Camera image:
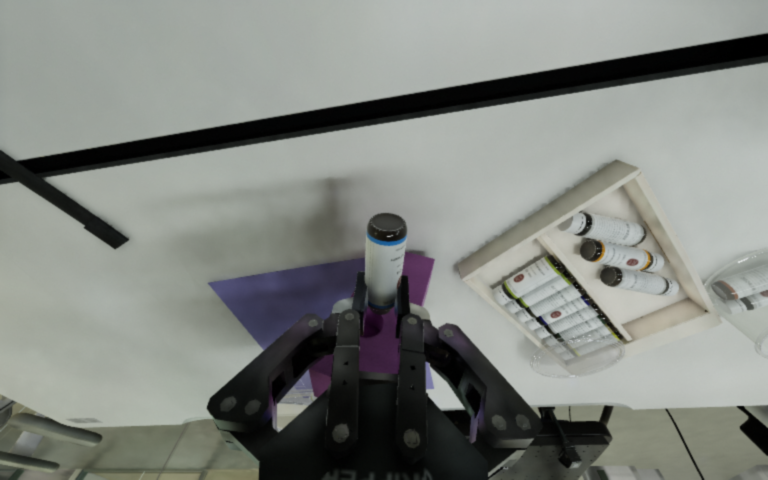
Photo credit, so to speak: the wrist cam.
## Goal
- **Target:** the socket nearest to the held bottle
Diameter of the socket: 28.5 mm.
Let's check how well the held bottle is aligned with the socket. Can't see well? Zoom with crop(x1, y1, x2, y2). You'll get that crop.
crop(290, 150, 500, 360)
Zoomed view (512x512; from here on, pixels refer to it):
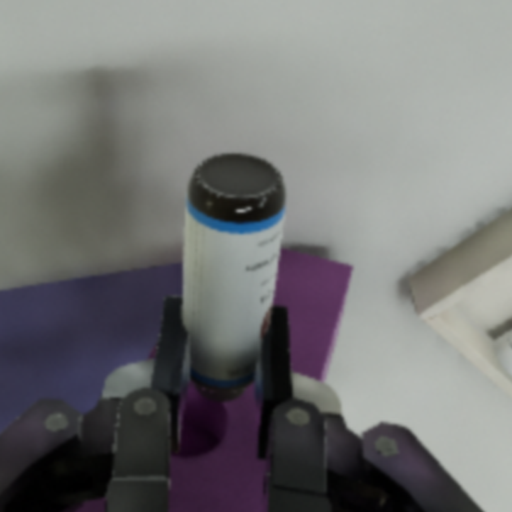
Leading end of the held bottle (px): x=220, y=380
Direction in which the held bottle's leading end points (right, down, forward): [-0.07, 0.81, 0.58]
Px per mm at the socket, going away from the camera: 2.5
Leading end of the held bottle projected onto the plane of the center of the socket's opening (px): x=215, y=447
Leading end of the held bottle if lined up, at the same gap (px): x=188, y=353
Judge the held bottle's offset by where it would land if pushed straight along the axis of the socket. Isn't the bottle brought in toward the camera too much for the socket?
Yes
